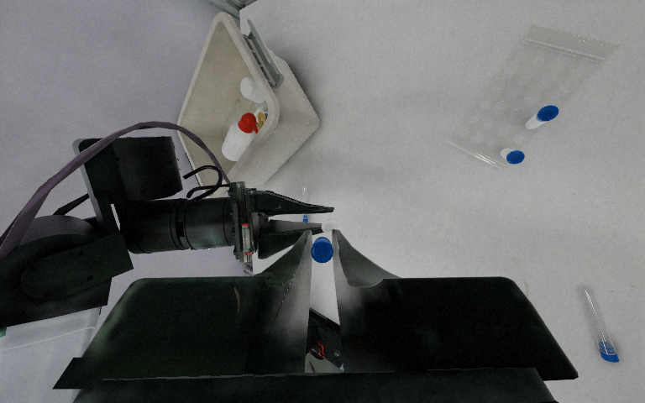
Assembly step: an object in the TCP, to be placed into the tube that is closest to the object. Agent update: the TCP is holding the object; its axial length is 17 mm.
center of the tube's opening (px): (328, 226)
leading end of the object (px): (322, 244)
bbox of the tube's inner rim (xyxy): [321, 219, 335, 233]
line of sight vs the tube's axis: 10°
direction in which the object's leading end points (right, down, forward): [0.01, -0.07, 1.00]
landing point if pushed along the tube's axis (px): (323, 233)
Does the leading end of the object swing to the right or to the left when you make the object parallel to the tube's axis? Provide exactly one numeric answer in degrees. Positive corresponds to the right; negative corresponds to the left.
0
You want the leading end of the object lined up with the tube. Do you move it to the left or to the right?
right
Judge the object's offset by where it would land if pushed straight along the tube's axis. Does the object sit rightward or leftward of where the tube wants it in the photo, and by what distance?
Leftward, 4.6 mm
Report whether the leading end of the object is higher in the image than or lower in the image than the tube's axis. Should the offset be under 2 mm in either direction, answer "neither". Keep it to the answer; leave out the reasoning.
lower
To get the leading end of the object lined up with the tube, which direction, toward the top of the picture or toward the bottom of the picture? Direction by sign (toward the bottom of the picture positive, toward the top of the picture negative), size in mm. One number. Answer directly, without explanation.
-5.4
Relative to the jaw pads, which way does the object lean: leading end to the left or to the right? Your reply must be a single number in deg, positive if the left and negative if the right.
-1
